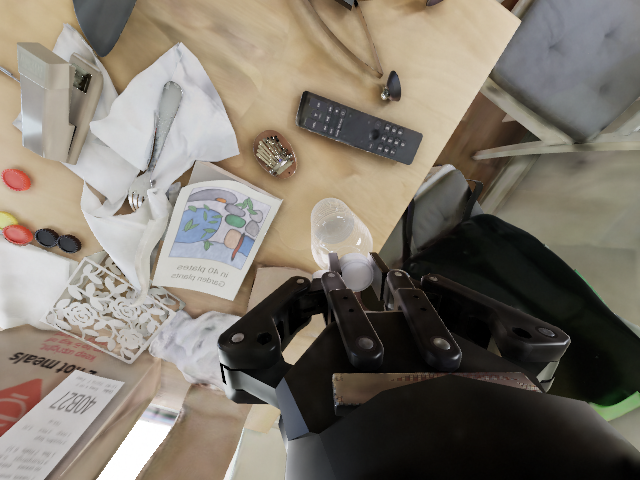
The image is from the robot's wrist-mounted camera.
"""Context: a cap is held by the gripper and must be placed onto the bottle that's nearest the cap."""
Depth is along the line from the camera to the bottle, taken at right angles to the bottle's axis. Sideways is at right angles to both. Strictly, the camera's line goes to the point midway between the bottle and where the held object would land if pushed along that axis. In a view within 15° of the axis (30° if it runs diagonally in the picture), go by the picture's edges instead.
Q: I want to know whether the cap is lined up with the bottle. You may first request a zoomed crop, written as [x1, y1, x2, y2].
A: [280, 210, 380, 310]
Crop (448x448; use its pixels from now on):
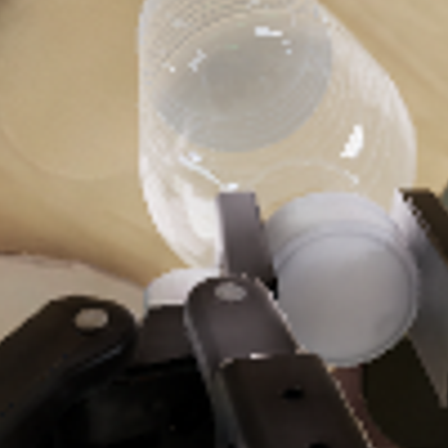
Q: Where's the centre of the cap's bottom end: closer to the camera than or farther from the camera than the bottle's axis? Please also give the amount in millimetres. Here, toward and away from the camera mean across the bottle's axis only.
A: 1.6 mm farther
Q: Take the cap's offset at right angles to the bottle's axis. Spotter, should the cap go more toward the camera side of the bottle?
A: Yes
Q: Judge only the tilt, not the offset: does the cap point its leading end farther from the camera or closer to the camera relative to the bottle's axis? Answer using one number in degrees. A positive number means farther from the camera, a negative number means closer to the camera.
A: +1
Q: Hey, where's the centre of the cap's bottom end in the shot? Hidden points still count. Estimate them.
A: (327, 266)
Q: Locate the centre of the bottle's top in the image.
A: (302, 228)
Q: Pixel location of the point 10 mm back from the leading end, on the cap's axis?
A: (337, 292)
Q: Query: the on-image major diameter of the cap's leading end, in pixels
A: 162
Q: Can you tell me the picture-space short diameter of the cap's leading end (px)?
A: 145
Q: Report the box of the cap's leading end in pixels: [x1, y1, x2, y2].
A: [246, 191, 407, 337]
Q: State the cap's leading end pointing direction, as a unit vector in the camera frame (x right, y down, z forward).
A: [-0.02, -0.31, 0.95]
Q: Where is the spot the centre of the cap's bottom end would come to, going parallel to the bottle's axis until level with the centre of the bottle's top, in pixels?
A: (313, 232)
